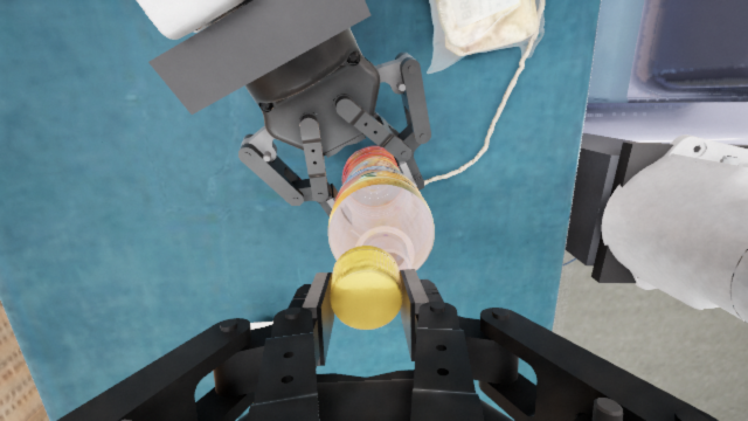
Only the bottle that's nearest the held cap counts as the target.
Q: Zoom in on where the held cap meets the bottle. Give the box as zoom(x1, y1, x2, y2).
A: zoom(300, 200, 440, 340)
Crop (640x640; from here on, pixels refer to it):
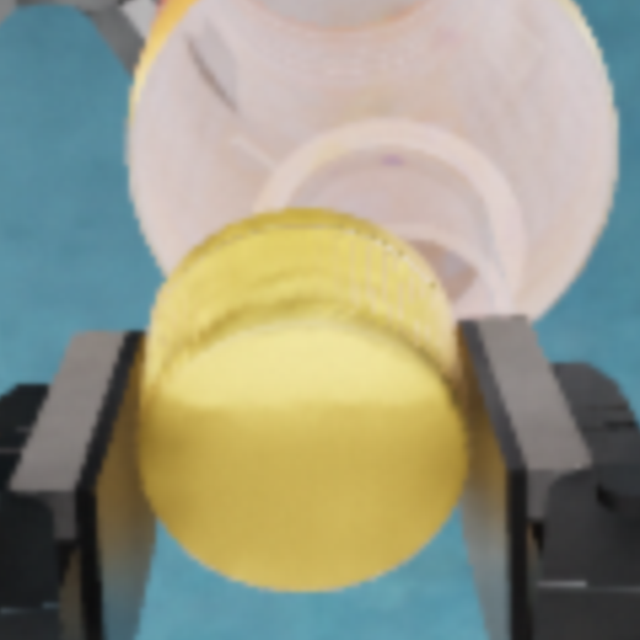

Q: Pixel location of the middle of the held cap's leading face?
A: (301, 346)

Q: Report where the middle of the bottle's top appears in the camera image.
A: (395, 332)

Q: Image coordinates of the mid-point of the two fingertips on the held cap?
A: (305, 445)

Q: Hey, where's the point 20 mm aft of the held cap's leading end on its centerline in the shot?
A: (305, 459)

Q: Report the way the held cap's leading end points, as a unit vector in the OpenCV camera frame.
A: [-0.04, -0.33, 0.94]

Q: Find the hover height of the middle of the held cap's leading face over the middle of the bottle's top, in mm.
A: 7.3 mm

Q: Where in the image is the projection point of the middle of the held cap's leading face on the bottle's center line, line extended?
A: (399, 366)

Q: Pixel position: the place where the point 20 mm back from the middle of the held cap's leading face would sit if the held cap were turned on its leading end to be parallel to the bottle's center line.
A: (300, 455)

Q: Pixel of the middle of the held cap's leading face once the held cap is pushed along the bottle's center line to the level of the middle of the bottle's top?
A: (302, 312)

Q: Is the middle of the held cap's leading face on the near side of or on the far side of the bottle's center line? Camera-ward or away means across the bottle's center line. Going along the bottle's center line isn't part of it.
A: near side

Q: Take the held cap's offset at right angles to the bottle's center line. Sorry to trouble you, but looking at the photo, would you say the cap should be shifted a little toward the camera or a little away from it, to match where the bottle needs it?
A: away

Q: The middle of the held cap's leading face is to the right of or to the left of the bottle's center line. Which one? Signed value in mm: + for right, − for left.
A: -9.6

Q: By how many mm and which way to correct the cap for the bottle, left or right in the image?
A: 9.6 mm right
